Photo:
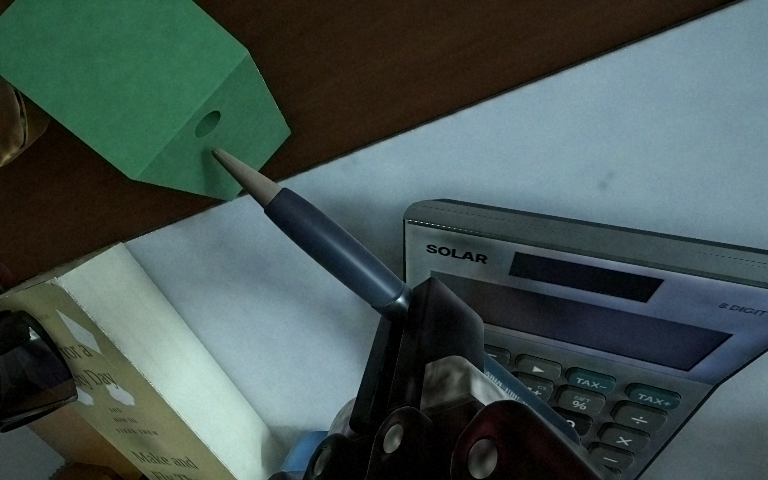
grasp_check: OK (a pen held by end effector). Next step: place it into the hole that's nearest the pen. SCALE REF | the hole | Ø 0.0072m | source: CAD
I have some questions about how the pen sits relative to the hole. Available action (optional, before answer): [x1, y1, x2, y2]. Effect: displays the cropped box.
[150, 90, 330, 270]
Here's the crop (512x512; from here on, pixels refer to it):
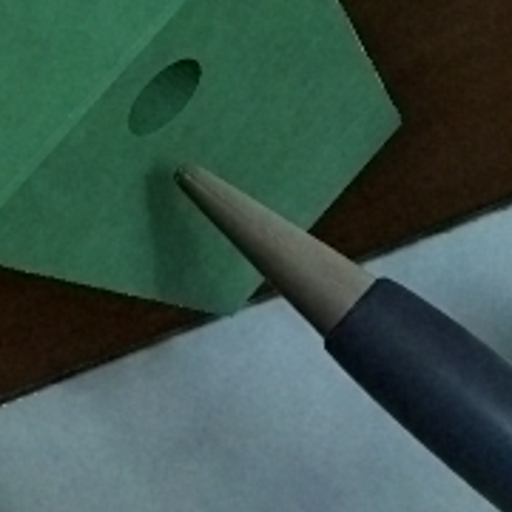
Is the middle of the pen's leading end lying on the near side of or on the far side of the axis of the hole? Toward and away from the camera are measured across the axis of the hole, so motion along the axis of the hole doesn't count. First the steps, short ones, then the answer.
Leading end at (178,167), hole at (165,97)
Gap along the axis ≈ 3.0 mm
Pushed straight in, it lands at (146,140)
Its miss has a component of 15.4 px to the far side
Scale that way ≈ 5.8 px/mm
Offset = 15.4 / 5.8 = 2.7 mm
So: far side
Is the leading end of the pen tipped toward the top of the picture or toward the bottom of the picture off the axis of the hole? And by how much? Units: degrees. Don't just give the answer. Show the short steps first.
Leading end at (178,167)
20 mm back along its center line: (382,338)
If it were straight, that would be at (381,336)
The difference has a component of 1.9 px toward the bottom of the picture
At about 12.38 px/mm, that's 1.9 / 12.38 = 0.2 mm
Its back end leans asin(0.2 / 20) = 1° that way, so its leading end points toward the top of the picture
So: up, 1°
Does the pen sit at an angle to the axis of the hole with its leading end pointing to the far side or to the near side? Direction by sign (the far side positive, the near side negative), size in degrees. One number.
-10
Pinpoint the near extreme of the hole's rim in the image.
(148,82)
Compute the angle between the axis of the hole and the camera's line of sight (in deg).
67°
